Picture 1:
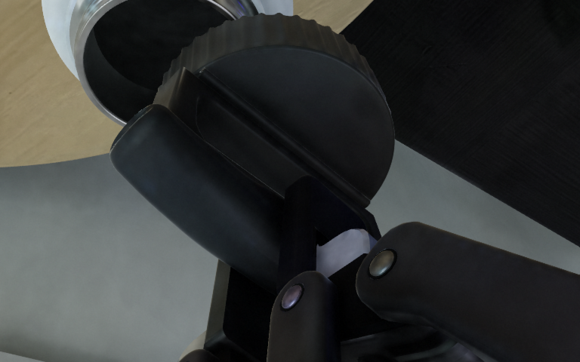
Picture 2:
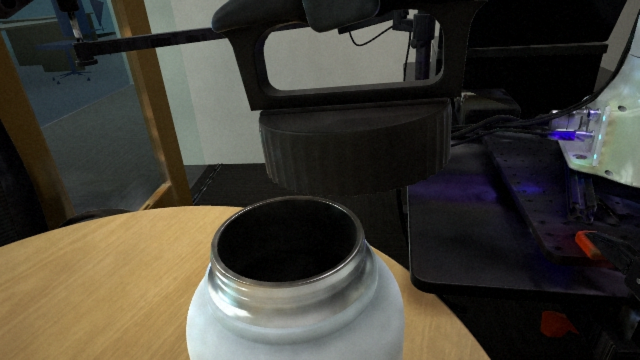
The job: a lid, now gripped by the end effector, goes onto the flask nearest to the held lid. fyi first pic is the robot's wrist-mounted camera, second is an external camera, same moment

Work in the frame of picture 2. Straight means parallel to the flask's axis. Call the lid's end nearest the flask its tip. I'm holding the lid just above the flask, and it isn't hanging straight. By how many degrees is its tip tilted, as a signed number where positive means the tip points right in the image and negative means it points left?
4°
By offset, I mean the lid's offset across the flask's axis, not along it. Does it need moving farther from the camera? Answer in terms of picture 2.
No.
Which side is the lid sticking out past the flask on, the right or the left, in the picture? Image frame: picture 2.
right
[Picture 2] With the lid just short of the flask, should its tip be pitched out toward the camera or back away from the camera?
Back away from the camera
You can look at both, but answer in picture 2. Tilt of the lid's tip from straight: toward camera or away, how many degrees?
Toward, 4°
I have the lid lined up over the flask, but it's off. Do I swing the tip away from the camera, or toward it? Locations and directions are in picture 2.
Away from the camera.
